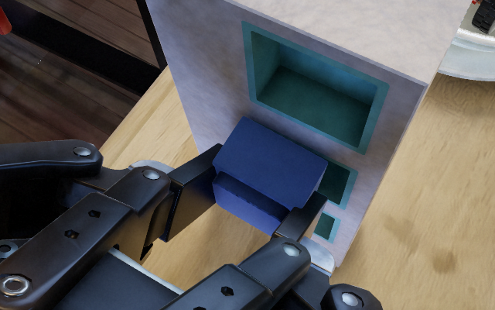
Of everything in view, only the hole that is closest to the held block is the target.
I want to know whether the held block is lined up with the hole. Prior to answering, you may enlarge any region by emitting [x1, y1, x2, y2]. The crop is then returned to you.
[160, 30, 370, 240]
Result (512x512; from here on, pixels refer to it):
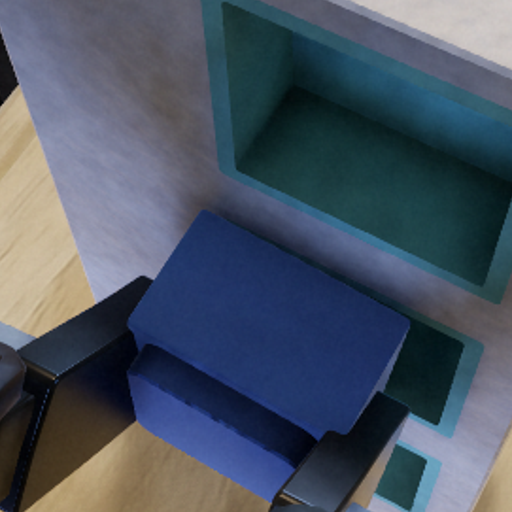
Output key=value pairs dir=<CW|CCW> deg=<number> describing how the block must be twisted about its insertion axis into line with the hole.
dir=CCW deg=4
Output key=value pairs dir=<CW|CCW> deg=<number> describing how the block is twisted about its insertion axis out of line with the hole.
dir=CW deg=4
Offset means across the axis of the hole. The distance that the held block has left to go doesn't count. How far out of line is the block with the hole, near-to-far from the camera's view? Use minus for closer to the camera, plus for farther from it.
-1.7 mm
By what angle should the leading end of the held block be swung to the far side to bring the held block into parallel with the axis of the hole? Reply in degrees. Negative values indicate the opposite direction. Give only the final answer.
1
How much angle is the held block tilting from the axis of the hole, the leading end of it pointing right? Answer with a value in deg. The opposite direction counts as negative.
0
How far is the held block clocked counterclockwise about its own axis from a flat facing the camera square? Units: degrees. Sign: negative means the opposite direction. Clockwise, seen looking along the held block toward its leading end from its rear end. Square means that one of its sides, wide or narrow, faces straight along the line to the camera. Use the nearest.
8
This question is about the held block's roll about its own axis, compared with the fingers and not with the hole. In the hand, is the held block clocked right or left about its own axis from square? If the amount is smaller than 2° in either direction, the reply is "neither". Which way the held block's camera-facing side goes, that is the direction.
right
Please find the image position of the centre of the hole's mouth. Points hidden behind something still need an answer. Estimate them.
(345, 335)
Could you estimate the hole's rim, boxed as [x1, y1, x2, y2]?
[240, 233, 465, 426]
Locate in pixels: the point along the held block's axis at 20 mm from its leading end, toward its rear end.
(226, 422)
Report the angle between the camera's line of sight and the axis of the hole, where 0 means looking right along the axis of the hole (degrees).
69°
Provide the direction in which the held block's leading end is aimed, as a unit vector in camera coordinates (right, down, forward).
[0.51, -0.80, 0.31]
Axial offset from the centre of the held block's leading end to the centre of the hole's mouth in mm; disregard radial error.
0.3 mm
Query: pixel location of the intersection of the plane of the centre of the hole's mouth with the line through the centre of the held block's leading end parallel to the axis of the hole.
(299, 303)
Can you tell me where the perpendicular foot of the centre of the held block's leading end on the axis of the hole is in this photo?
(344, 337)
